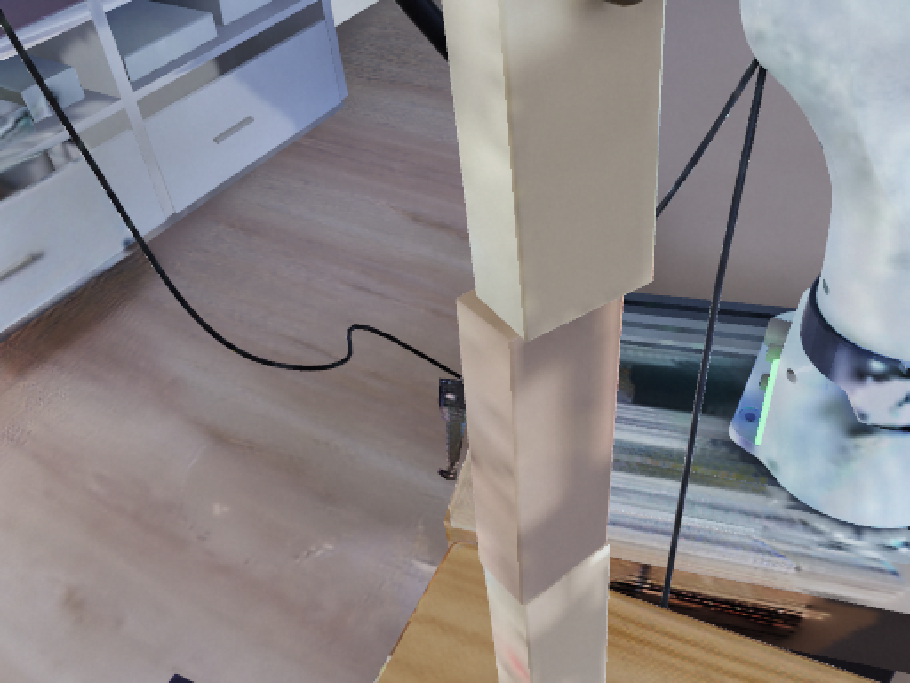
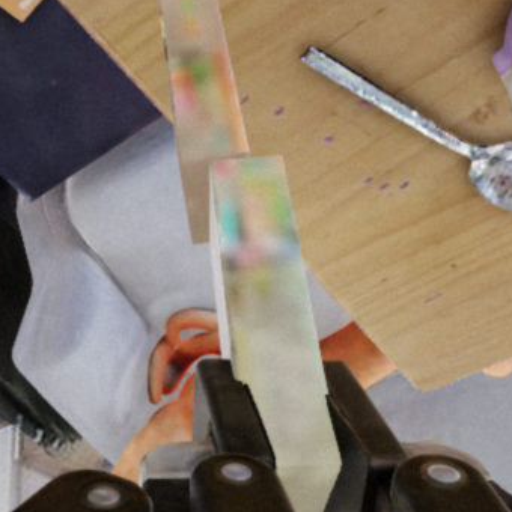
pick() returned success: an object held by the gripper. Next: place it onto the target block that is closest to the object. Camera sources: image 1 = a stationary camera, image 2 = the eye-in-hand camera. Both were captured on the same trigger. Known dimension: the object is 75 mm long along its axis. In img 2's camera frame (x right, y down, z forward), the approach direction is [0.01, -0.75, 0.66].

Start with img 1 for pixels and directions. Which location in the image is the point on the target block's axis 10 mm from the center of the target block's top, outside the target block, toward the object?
(539, 237)
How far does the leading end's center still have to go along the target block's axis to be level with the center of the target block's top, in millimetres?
2.1 mm
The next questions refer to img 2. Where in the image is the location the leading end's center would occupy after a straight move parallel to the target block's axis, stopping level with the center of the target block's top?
(243, 195)
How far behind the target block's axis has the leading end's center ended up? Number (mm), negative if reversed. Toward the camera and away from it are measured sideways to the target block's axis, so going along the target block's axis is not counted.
-0.4
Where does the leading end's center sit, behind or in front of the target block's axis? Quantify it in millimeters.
in front, 0.4 mm
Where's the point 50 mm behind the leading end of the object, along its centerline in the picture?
(272, 383)
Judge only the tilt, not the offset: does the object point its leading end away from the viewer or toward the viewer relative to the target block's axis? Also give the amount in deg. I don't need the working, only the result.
toward, 0.4°
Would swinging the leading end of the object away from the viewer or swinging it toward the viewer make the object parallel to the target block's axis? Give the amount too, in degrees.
away, 0.4°
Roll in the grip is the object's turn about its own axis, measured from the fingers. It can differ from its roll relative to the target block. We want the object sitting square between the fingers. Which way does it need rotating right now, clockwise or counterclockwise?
It needs rotating clockwise, by 7.0°.
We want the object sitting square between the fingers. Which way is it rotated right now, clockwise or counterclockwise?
Right now it's rotated counterclockwise, by 7.0°.
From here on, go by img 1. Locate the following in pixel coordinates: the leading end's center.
(564, 289)
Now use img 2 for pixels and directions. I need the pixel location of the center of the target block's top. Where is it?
(219, 201)
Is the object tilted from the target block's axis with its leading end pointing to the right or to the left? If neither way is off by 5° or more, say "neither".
neither
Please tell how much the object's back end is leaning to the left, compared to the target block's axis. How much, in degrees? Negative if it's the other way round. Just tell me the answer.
1.0
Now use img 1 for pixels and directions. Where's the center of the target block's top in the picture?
(540, 286)
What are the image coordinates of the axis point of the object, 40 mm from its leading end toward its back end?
(558, 51)
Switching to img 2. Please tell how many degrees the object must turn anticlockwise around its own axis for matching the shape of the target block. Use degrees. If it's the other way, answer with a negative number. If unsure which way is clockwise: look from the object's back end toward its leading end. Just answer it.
5.9
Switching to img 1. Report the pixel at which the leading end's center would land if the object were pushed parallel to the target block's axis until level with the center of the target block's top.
(564, 299)
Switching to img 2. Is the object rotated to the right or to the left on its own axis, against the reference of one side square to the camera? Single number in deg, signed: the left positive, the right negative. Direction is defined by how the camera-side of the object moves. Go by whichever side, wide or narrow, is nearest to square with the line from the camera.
-8.0
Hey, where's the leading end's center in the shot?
(244, 201)
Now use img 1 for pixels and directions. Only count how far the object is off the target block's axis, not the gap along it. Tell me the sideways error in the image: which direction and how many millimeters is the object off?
Right, 3.9 mm
